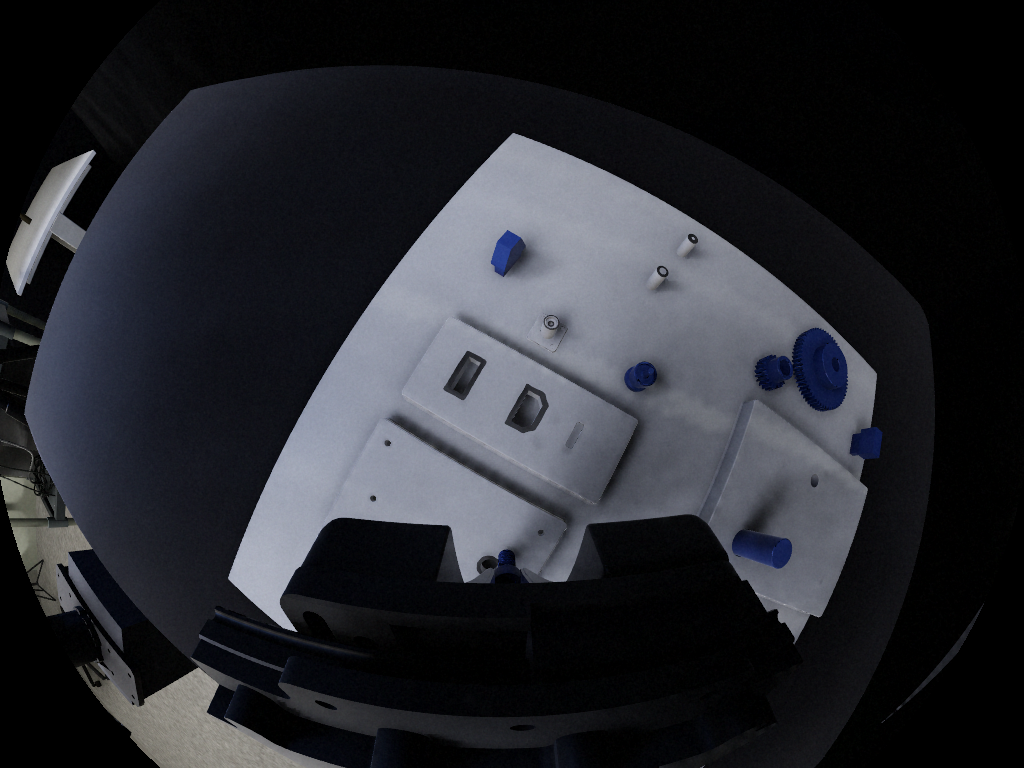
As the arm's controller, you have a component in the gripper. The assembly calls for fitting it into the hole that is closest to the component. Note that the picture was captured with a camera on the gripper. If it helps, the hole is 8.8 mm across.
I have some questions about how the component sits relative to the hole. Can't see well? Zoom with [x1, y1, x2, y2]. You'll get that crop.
[460, 500, 560, 600]
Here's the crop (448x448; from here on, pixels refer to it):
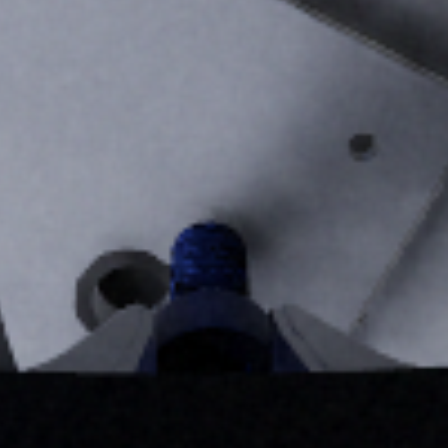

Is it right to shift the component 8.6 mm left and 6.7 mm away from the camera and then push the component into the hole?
Not yet. Tilt the component's rear end 12.0 deg toward the camera, pivoting on its leading end. Then make that move, and guide it straight in.

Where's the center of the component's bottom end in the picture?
(208, 251)

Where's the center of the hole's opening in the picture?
(130, 302)

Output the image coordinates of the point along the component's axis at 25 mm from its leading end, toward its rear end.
(212, 365)

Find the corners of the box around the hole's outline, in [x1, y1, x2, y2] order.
[91, 265, 170, 337]

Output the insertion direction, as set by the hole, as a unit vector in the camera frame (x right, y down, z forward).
[-0.03, 0.20, 0.98]

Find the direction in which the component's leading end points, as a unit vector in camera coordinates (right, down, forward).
[-0.03, -0.01, 1.00]

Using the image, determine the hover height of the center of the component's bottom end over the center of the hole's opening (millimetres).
1.2 mm

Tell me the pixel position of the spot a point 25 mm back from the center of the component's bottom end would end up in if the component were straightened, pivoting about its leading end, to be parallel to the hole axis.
(213, 318)

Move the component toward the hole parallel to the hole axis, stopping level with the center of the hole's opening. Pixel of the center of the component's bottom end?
(208, 248)

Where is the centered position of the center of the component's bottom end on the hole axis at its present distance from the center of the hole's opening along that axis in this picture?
(130, 305)

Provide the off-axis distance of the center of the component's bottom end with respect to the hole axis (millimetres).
10.9 mm
